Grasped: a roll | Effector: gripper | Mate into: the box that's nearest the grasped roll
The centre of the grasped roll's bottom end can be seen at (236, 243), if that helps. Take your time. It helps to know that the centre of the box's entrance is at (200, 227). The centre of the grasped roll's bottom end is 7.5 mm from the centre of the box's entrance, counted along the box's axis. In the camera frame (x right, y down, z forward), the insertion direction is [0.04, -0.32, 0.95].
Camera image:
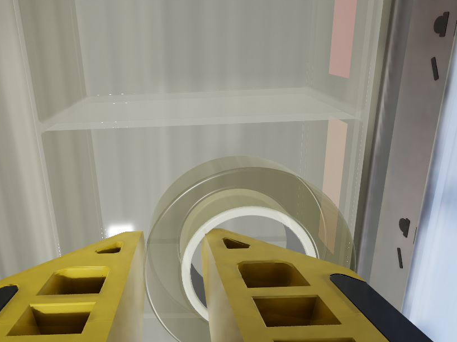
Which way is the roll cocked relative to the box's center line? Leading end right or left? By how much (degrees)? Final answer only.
left, 4.0 deg
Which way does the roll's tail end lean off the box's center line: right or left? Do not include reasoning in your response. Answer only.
right
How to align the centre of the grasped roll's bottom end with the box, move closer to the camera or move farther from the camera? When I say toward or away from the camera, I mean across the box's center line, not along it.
closer
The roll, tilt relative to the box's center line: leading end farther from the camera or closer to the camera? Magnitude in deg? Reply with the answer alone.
farther, 7.7 deg
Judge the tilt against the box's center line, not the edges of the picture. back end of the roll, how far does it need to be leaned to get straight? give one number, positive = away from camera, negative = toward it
+7.7°
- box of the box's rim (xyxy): [39, 117, 364, 315]
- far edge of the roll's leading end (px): (249, 322)
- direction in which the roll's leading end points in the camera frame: [0.00, -0.18, 0.98]
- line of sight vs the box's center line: 29.7 deg
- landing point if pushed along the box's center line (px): (233, 230)
